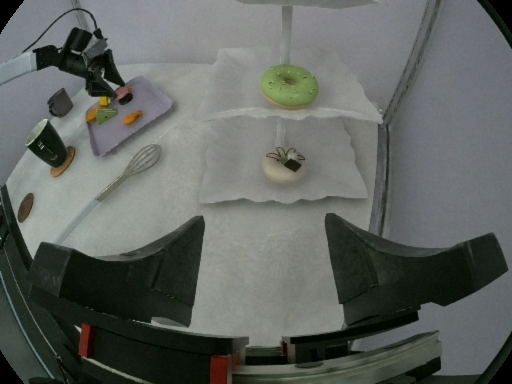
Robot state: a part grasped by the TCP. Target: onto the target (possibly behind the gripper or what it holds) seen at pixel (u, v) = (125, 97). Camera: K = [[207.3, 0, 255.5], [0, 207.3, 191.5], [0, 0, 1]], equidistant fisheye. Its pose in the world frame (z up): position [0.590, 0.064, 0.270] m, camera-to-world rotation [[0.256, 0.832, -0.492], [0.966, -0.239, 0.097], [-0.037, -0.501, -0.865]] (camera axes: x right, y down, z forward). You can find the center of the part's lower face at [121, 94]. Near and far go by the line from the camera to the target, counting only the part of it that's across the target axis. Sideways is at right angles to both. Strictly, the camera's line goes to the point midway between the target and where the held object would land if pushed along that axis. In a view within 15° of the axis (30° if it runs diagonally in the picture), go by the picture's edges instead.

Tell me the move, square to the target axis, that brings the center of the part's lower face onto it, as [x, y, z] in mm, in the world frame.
[-0.9, 5.0, 0.0]

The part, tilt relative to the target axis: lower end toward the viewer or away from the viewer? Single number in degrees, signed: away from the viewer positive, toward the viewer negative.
5

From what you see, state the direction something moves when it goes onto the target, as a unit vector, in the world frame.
[0.00, 0.00, -1.00]
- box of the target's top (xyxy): [118, 92, 132, 102]
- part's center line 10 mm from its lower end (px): [120, 92]
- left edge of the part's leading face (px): [115, 98]
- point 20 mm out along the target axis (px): [122, 92]
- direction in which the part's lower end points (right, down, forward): [0.05, 0.39, 0.92]

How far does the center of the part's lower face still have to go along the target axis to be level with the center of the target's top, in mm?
Can't tell exactly at this size: roughly 0 to 64 mm. A closer look would help.
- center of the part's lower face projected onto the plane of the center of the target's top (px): [123, 98]
